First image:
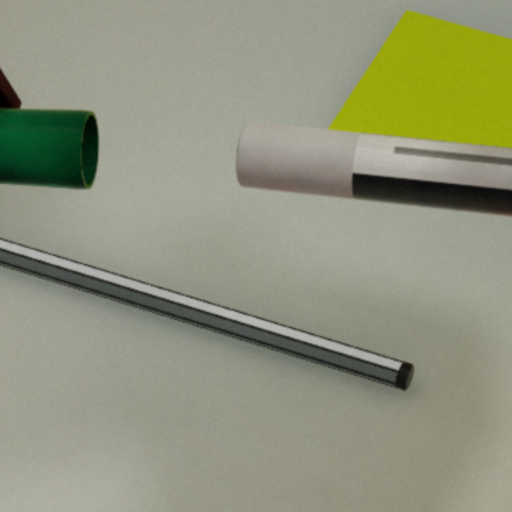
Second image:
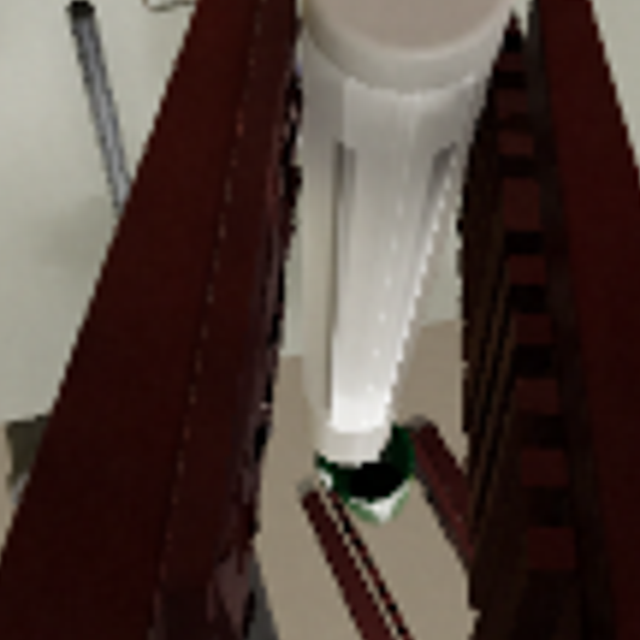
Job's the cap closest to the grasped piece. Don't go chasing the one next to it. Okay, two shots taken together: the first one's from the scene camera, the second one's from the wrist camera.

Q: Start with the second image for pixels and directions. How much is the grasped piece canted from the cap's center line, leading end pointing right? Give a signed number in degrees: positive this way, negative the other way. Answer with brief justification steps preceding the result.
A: Leading end at (348, 421)
50 mm back along its center line: (361, 324)
If it were straight, that would be at (327, 338)
The difference has a component of 33.8 px right
At about 8.55 px/mm, that's 33.8 / 8.55 = 4.0 mm
Its tail end leans asin(4.0 / 50) = 5° that way, so its leading end points left
Final answer: -5
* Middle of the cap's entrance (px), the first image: (89, 150)
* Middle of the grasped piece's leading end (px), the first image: (243, 154)
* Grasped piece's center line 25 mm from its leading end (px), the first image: (364, 166)
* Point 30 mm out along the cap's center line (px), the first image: (235, 156)
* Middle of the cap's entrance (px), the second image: (370, 457)
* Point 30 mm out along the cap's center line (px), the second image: (364, 425)
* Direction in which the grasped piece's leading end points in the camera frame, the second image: [-0.10, 0.44, 0.89]
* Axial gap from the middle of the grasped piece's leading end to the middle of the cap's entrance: 31.2 mm
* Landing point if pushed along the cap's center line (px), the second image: (357, 455)
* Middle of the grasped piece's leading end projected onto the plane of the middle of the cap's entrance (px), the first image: (92, 147)

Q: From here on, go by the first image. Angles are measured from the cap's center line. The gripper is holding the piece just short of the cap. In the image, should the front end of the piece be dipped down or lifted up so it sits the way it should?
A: down

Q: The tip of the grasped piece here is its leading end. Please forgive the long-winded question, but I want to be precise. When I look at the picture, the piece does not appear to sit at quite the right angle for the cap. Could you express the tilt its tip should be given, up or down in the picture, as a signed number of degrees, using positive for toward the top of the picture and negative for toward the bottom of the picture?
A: -3°
